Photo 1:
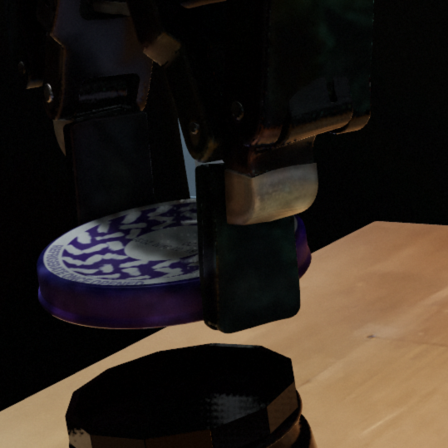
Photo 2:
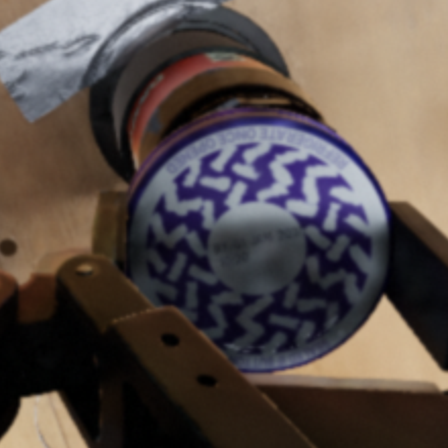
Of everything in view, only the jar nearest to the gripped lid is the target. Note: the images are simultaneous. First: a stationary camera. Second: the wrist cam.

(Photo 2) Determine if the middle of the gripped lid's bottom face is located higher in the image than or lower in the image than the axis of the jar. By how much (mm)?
2 mm higher
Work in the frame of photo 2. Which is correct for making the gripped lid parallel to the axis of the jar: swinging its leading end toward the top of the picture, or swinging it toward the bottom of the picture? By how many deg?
1° up
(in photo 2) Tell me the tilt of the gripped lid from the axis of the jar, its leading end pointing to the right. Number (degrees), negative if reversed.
+4
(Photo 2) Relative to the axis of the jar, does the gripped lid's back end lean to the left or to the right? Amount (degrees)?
4° left
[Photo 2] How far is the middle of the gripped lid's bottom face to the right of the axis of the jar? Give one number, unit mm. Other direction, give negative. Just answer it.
-11
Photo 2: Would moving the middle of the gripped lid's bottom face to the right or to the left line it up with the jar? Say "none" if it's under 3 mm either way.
right
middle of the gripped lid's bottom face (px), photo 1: [177, 273]
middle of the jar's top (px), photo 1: [181, 386]
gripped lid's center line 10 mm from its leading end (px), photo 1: [171, 235]
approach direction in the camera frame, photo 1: [0.12, 0.98, 0.18]
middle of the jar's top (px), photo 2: [259, 196]
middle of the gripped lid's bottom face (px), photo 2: [250, 235]
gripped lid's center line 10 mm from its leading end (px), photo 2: [257, 252]
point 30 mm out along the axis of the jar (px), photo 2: [289, 237]
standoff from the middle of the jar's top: 34 mm
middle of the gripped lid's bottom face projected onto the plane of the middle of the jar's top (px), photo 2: [223, 189]
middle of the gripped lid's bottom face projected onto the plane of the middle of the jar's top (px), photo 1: [196, 400]
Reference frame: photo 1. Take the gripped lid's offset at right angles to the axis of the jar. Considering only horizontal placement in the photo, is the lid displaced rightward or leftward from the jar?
It's displaced rightward.
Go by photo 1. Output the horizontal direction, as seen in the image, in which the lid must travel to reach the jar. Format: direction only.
left
